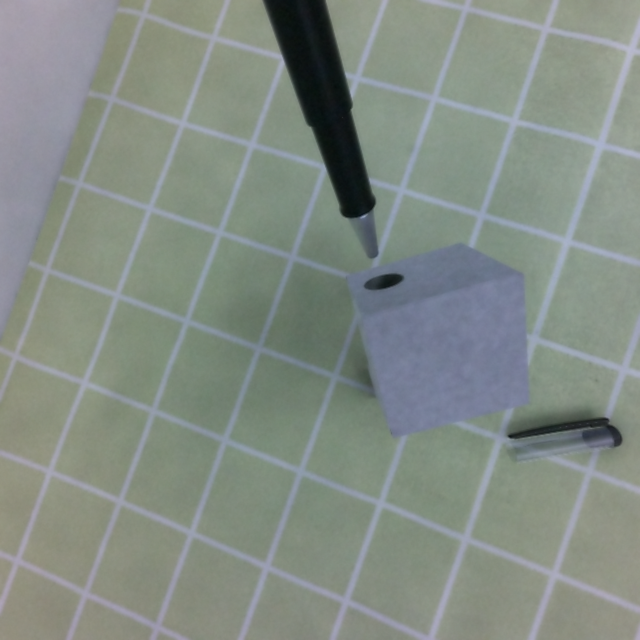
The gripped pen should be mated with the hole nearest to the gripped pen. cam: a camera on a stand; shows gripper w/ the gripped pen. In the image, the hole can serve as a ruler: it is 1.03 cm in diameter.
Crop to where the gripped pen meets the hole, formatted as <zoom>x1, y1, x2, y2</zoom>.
<zoom>270, 140, 470, 340</zoom>
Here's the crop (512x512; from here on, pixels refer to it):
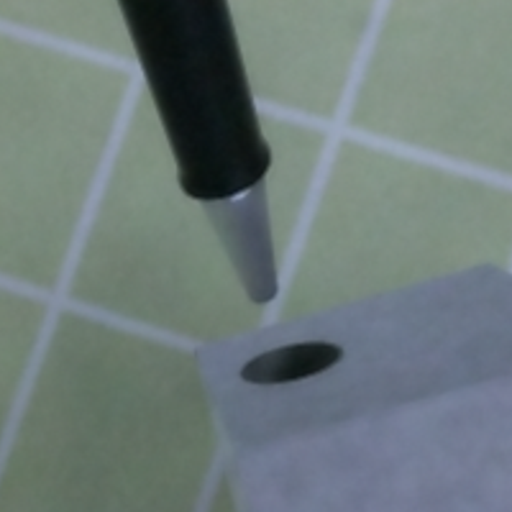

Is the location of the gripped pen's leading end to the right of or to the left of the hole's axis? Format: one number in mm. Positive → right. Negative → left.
-1.2

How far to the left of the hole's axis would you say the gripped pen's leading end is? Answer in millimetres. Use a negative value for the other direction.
1.2

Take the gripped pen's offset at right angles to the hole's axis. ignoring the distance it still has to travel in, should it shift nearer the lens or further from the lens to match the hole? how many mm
further from the lens, 2.3 mm

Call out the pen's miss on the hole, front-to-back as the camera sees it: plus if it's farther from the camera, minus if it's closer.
-2.3 mm

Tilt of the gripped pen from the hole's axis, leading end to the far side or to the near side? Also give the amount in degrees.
24.2 degrees to the far side

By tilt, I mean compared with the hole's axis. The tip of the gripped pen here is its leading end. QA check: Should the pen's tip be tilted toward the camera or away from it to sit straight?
The tip should be tilted 24.2° toward the camera.

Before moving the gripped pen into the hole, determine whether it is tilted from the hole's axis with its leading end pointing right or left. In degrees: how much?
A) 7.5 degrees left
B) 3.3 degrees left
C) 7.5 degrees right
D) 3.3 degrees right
D
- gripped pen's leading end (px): [263, 294]
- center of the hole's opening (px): [291, 362]
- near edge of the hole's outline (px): [295, 379]
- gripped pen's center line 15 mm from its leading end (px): [226, 173]
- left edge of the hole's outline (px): [244, 373]
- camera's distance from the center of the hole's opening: 10.1 cm
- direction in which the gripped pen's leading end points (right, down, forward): [0.34, 0.60, 0.72]
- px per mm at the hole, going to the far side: 3.2
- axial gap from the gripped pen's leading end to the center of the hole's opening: 8.8 mm
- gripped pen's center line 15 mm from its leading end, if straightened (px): [230, 147]
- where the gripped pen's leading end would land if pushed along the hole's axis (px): [281, 372]
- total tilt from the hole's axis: 24.4 degrees
